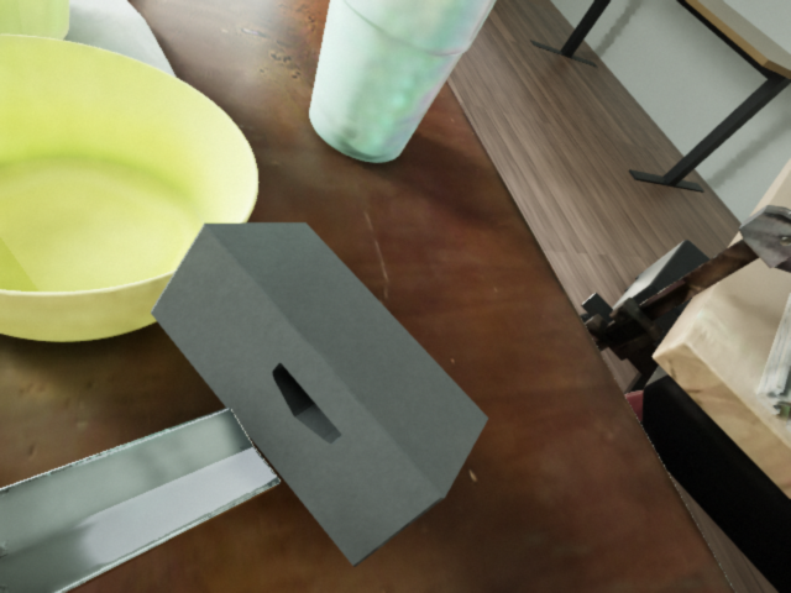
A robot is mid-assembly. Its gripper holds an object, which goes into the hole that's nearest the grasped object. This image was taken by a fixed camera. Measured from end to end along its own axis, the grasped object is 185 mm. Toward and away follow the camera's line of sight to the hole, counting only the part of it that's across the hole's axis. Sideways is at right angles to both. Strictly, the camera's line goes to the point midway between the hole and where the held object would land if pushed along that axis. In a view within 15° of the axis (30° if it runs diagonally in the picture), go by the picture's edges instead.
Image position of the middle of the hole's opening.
(302, 407)
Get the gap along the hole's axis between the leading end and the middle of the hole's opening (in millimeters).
14.7 mm
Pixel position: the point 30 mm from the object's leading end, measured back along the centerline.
(110, 508)
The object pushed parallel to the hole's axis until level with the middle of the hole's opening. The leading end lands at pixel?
(298, 417)
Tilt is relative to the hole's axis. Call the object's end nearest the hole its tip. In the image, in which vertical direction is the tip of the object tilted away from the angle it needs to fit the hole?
Down
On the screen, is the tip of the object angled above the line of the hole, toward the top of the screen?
No
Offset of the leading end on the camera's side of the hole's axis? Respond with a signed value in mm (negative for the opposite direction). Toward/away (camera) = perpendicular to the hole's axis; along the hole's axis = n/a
-2.5
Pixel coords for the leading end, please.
(253, 446)
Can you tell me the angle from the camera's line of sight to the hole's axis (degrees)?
42°
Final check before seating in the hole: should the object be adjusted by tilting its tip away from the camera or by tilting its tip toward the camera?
It should be adjusted by tilting its tip 8° toward the camera.
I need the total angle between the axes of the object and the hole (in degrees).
11°
